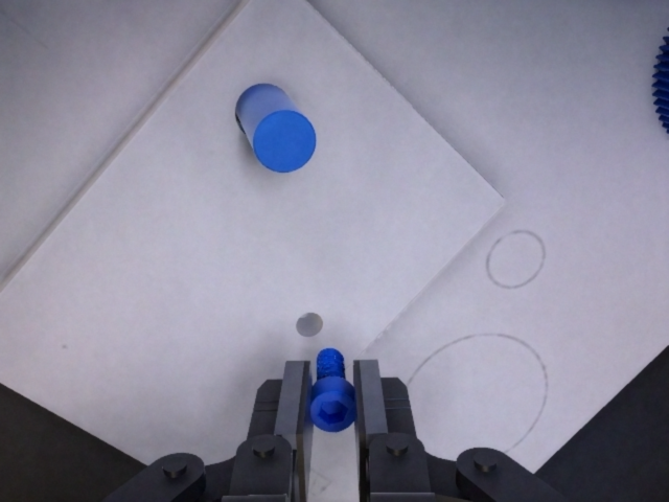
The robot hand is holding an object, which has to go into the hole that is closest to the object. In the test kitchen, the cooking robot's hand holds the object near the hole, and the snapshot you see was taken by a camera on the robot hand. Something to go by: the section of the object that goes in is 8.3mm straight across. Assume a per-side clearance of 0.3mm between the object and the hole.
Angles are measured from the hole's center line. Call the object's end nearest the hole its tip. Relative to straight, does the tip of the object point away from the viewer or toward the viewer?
away
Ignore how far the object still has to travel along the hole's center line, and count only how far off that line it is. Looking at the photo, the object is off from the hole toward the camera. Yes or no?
Yes
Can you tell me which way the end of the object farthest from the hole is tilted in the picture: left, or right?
Left
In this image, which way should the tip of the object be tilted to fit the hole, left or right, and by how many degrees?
Left, 9.1 degrees
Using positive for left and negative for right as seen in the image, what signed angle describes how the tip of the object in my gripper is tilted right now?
-9.1°
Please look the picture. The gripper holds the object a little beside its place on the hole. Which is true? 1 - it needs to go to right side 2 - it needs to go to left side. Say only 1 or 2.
2
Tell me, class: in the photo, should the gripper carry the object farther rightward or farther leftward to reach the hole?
It should carry it farther leftward.
